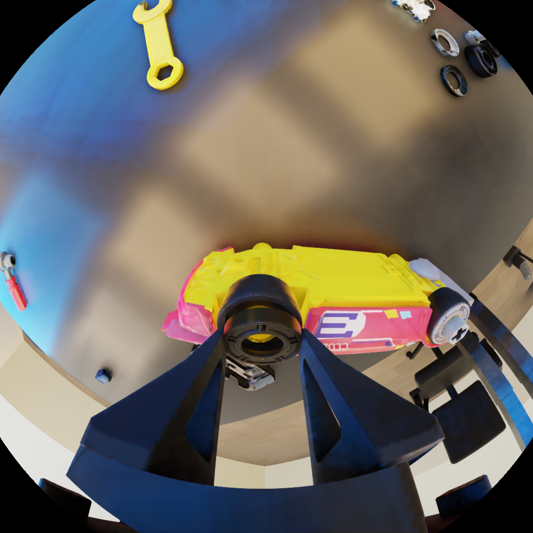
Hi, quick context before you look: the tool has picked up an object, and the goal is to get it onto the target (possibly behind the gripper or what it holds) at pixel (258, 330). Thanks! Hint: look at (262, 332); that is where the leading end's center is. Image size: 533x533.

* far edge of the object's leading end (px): (261, 352)
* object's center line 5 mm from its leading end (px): (262, 340)
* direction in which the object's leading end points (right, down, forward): [-0.01, -0.60, 0.80]
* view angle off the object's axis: 54 degrees
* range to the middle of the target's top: 11.9 cm
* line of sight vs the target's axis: 44 degrees
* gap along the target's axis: 7 mm
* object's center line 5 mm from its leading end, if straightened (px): (262, 339)
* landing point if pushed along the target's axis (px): (262, 323)
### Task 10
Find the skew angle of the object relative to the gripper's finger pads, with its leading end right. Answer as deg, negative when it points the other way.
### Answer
0
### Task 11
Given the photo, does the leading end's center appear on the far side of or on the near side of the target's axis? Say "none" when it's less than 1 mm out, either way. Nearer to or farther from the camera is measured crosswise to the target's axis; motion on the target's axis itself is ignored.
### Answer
near side
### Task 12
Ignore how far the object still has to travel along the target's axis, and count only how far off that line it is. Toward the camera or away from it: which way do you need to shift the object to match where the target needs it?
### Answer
Away
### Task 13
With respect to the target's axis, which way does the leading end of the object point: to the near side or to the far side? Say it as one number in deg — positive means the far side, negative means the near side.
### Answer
-10
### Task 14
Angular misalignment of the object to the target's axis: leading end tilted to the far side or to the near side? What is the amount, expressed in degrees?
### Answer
10 degrees to the near side
